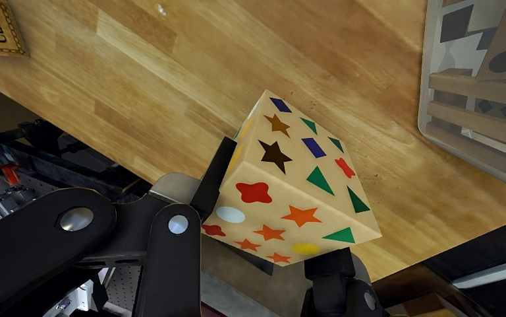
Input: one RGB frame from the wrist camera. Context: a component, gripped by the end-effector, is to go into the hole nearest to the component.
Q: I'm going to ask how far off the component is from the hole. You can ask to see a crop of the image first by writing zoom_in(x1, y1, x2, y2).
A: zoom_in(100, 27, 390, 317)
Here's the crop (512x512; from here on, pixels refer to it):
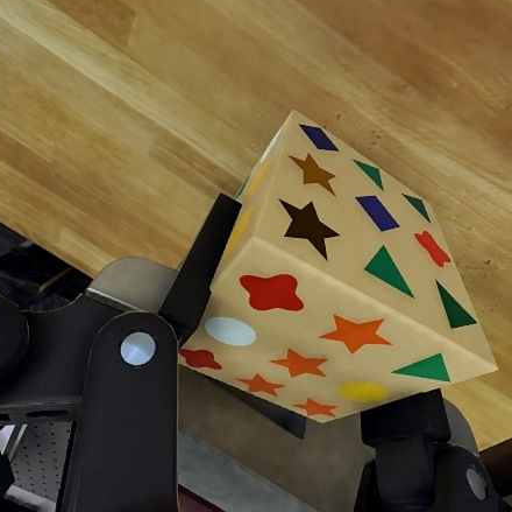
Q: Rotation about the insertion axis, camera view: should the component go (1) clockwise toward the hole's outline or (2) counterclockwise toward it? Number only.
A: 1
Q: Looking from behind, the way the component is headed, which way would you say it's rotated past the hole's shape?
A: Counterclockwise.
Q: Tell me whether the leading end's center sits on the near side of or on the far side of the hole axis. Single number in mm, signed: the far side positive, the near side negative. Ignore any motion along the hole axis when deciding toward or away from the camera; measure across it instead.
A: -12
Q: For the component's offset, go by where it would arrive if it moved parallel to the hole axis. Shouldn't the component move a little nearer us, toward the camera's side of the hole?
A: No
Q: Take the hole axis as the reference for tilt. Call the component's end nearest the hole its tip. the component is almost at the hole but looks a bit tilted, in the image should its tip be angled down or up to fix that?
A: its tip should be angled down.
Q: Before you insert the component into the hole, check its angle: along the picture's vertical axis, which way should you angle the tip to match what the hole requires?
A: Down
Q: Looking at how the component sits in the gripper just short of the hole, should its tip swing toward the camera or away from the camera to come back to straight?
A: Its tip should swing 12° toward the camera.
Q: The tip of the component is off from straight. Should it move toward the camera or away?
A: toward
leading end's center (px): (262, 311)
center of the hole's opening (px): (254, 329)
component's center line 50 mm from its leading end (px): (356, 231)
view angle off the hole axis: 48°
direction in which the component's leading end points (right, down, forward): [-0.50, 0.59, 0.63]
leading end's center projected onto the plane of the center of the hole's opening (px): (235, 338)
